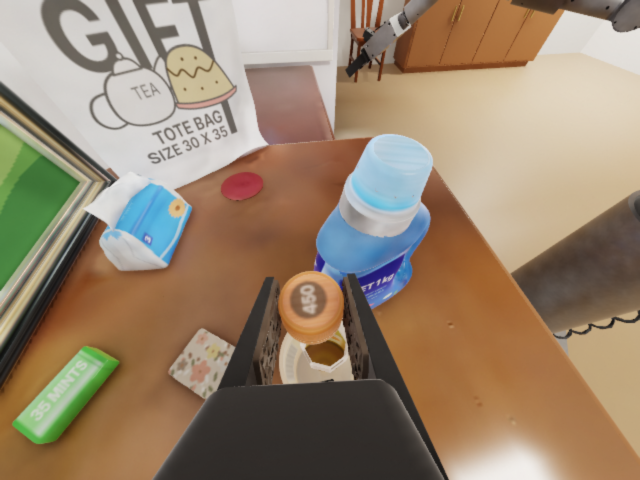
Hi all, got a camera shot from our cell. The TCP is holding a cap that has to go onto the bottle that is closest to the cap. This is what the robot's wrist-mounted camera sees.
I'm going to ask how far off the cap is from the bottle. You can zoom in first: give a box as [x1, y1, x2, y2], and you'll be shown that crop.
[210, 220, 390, 400]
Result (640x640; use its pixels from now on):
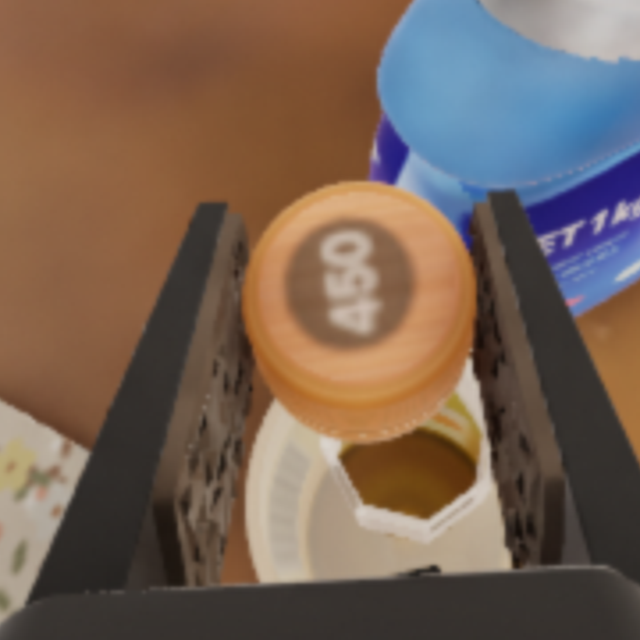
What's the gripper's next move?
Move the cap 6.9 mm right and 13.0 mm down in the image. Then push it straight on.
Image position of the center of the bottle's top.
[411, 427]
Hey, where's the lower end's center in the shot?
[364, 327]
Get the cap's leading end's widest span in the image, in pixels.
216 px
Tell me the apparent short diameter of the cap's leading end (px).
210 px
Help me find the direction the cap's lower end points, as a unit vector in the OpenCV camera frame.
[0.01, 0.59, 0.80]
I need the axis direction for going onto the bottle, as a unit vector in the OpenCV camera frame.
[0.01, 0.58, 0.81]
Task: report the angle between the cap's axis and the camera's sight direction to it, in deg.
18.4°
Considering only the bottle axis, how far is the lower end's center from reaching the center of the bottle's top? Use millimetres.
Unclear from nearly end-on: about 0 to 13 mm. A side view would settle it.
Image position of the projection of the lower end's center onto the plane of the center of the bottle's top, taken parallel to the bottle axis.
[365, 336]
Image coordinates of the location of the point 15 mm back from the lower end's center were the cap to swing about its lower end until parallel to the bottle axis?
[360, 292]
